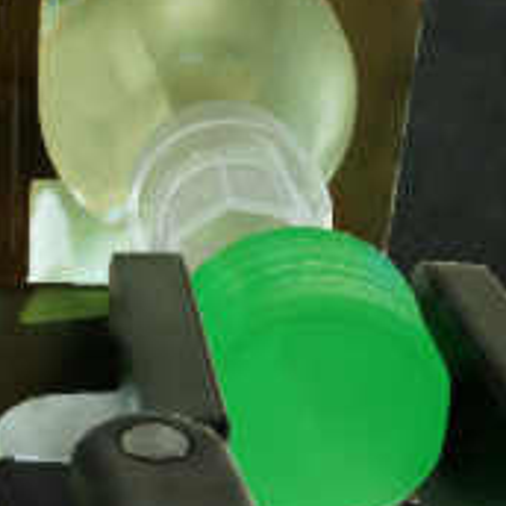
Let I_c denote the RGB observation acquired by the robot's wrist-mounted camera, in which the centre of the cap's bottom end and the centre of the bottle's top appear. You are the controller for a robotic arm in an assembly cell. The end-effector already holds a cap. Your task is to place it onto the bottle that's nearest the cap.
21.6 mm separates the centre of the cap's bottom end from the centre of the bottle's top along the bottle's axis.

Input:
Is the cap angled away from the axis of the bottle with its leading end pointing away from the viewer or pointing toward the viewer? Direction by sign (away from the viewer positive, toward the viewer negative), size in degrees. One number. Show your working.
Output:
Leading end at [288, 332]
10 mm back along its center line: [304, 380]
If it were straight, that would be at [302, 378]
The difference has a component of 2.8 px away from the viewer
At about 9.25 px/mm, that's 2.8 / 9.25 = 0.3 mm
Its back end leans asin(0.3 / 10) = 2° that way, so its leading end points toward the viewer
So: -2

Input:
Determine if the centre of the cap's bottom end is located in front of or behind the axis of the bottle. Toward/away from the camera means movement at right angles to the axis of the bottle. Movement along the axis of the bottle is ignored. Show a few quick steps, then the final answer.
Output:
Leading end at [288, 332], bottle at [243, 277]
Gap along the axis ≈ 21.6 mm
Pushed straight on, it lands at [263, 250]
Its miss has a component of 21.7 px toward the viewer
Scale that way ≈ 8.0 px/mm
Offset = 21.7 / 8.0 = 2.7 mm
So: In front

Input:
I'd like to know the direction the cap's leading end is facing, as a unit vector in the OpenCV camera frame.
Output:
[0.05, -0.37, 0.93]

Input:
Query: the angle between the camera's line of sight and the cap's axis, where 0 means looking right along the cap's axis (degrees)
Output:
29

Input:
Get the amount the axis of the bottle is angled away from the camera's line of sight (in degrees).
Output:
25

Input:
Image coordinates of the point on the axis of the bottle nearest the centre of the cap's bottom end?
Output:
[266, 363]

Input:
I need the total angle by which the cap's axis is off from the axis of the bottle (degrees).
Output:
2
